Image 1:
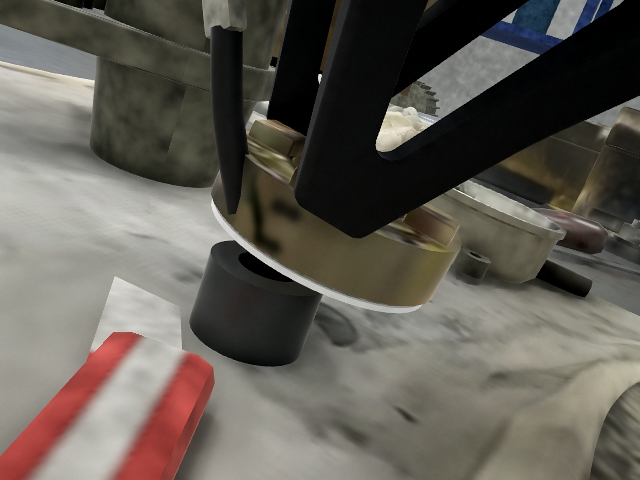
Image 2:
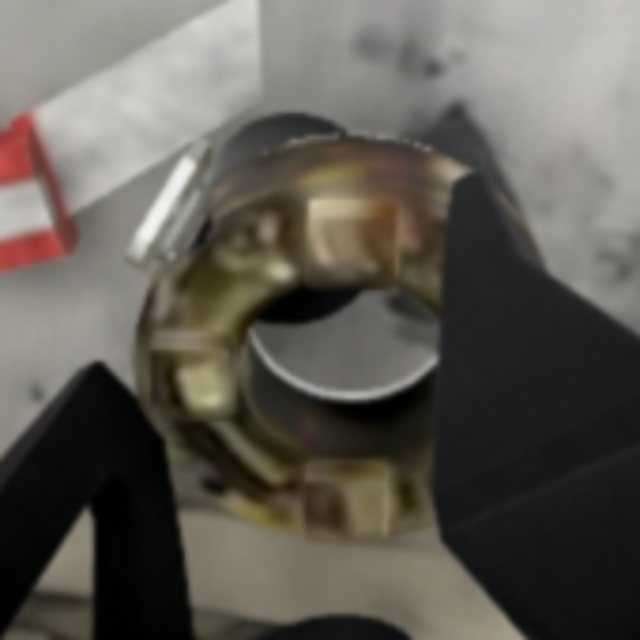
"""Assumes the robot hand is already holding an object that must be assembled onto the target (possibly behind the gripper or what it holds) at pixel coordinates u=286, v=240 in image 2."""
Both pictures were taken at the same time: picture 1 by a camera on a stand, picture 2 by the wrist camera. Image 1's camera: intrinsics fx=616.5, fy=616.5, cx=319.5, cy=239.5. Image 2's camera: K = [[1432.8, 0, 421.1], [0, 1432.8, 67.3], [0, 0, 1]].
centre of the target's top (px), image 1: (269, 266)
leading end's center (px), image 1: (320, 244)
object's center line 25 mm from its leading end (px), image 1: (371, 144)
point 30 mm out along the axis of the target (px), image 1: (314, 134)
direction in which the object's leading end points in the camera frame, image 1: [-0.43, 0.85, 0.31]
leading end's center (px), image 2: (351, 306)
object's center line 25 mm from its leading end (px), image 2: (346, 421)
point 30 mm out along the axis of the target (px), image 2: (270, 342)
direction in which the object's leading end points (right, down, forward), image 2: [-0.02, -0.39, 0.92]
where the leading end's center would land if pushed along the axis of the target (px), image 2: (352, 286)
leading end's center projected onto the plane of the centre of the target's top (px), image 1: (311, 269)

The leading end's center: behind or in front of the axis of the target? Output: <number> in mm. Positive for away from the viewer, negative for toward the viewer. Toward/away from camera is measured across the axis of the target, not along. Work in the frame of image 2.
6.1

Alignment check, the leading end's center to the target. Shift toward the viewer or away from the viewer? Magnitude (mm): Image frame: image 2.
toward, 6.1 mm

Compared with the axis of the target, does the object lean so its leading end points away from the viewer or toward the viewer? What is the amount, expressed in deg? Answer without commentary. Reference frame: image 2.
toward, 6°

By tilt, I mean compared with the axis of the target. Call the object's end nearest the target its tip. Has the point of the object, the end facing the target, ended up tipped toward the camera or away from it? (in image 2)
Toward the camera
